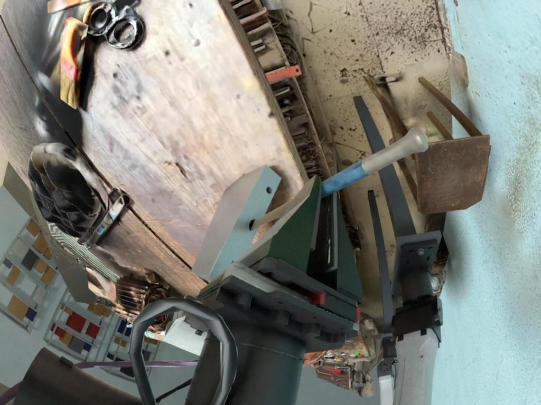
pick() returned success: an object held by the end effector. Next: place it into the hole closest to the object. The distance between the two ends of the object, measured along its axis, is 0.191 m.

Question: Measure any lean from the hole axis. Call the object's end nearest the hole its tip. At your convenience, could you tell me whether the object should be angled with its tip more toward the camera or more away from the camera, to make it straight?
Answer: Toward

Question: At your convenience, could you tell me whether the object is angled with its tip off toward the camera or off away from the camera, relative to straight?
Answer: Away

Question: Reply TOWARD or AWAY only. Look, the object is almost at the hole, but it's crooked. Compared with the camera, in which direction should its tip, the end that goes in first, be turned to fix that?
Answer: TOWARD

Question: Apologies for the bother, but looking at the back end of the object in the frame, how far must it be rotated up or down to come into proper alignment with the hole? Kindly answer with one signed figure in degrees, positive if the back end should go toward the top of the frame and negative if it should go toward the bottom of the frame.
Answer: -8.1°

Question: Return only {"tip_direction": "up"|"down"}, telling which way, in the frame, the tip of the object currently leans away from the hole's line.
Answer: {"tip_direction": "down"}
